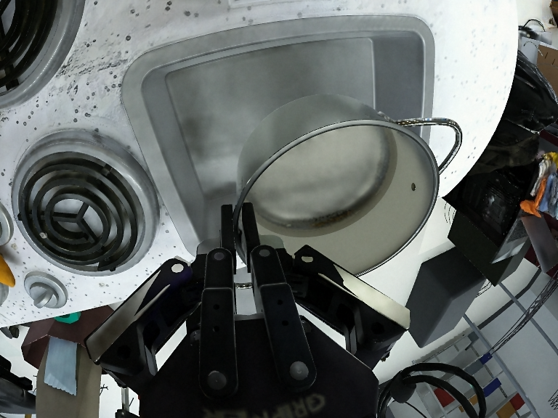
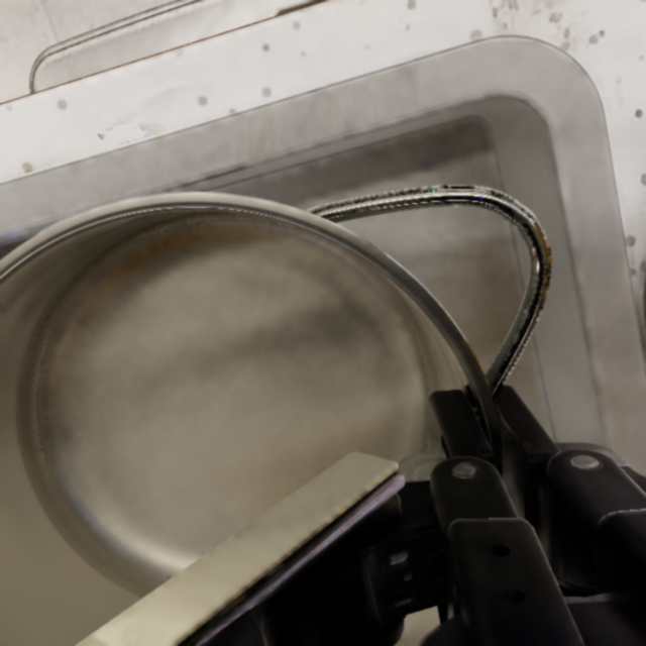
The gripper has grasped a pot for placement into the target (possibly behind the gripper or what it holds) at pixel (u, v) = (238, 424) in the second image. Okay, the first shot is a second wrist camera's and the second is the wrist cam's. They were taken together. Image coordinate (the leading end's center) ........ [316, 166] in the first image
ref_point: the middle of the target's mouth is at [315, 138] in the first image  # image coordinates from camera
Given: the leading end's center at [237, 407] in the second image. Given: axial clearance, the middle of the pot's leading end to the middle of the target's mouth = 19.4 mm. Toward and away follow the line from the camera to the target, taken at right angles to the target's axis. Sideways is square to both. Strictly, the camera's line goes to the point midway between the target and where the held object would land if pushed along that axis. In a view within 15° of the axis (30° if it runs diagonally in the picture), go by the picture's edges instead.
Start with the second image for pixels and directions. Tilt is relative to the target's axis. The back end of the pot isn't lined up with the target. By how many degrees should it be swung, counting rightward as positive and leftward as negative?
-2°
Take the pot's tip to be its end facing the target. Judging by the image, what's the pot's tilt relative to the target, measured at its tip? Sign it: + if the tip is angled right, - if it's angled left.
-2°
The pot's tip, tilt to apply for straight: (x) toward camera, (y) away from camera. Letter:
x
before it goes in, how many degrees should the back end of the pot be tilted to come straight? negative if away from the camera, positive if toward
-9°
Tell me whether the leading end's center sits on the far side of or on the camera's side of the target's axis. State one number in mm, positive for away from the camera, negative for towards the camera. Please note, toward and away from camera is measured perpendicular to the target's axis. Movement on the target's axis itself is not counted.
-16
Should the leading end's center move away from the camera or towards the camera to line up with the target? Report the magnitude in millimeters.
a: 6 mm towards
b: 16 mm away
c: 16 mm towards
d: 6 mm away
b
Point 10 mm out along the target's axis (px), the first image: [320, 142]
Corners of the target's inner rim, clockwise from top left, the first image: [136, 75], [424, 31], [415, 185], [205, 252]
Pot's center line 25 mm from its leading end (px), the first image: [326, 186]
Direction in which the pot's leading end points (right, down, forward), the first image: [-0.17, -0.65, 0.74]
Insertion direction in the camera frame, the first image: [-0.28, -0.55, 0.79]
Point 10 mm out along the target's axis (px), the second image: [232, 439]
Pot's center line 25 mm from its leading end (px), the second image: [226, 438]
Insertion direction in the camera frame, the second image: [0.10, -0.32, 0.94]
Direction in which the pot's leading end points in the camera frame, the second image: [0.00, -0.20, 0.98]
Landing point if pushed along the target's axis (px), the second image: [250, 381]
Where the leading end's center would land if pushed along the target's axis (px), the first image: [307, 156]
